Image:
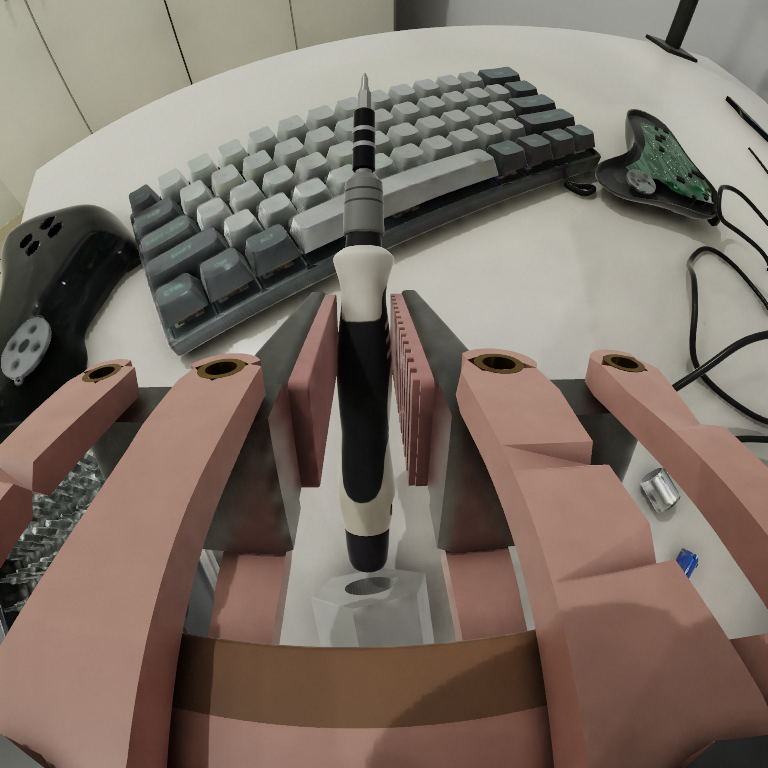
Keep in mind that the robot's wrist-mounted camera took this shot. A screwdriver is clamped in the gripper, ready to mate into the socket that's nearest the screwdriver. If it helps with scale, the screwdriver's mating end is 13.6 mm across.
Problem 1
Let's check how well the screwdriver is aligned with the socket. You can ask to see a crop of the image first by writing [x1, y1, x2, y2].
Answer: [280, 380, 500, 600]
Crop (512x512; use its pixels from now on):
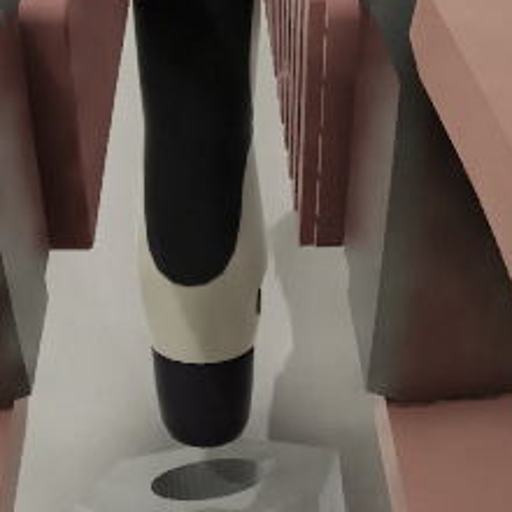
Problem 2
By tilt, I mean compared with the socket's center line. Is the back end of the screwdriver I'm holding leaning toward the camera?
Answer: Yes.
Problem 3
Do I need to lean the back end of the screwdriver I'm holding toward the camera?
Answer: No.
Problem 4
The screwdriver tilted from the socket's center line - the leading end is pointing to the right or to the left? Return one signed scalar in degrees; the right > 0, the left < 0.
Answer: -6
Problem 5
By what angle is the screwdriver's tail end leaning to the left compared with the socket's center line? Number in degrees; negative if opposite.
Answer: -6
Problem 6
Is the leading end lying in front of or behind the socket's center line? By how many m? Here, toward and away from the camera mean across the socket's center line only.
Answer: behind, 0.0019 m
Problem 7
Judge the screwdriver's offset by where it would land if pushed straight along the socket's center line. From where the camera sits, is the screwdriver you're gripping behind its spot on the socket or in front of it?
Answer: Behind
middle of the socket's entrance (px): (208, 478)
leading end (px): (205, 435)
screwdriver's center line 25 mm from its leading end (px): (201, 267)
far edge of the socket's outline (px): (206, 460)
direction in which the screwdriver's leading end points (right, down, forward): [0.01, 0.99, 0.11]
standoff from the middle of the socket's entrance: 0.0057 m
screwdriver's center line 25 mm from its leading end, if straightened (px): (178, 256)
